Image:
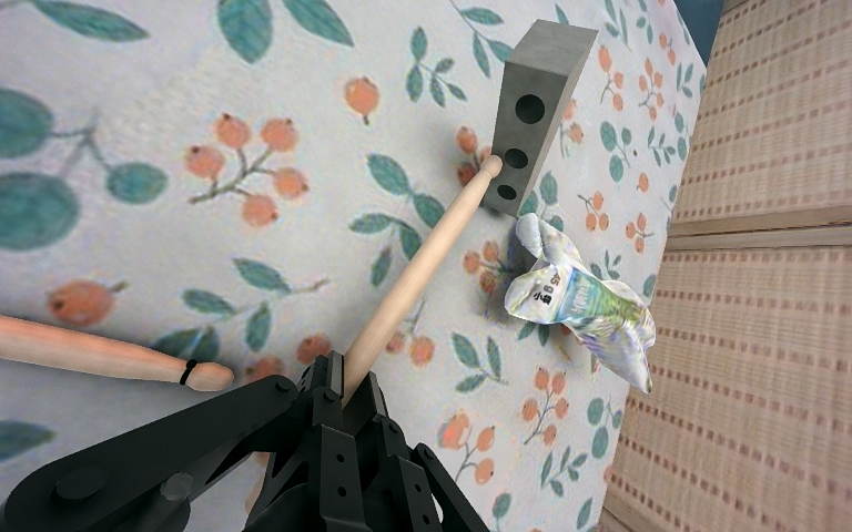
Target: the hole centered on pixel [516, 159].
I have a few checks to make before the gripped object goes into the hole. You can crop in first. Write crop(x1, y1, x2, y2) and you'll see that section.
crop(430, 100, 550, 220)
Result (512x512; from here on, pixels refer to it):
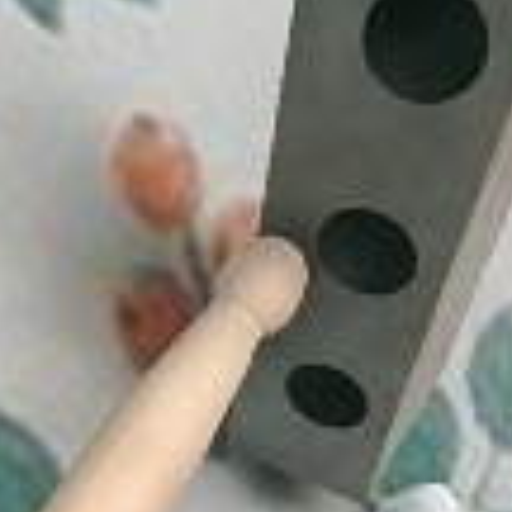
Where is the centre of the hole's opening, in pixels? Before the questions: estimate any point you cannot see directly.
(365, 253)
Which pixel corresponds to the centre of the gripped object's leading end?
(284, 250)
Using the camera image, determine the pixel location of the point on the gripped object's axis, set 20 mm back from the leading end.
(222, 340)
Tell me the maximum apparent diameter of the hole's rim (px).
105 px
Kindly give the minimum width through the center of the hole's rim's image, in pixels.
82 px
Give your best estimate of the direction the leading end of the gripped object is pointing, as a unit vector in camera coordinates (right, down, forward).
[0.55, -0.81, 0.23]
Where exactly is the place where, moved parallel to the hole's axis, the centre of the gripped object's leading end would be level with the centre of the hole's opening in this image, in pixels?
(285, 249)
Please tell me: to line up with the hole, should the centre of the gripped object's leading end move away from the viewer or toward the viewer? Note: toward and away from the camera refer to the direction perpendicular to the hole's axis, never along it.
toward
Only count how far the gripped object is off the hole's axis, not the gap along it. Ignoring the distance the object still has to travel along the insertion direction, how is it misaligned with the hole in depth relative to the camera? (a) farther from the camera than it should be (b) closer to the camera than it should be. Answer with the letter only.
a
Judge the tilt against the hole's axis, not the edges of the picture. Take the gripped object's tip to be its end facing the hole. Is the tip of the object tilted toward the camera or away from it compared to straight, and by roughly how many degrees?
Toward the camera, 1.9°
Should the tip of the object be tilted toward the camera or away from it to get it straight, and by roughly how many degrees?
Away from the camera, 1.9°
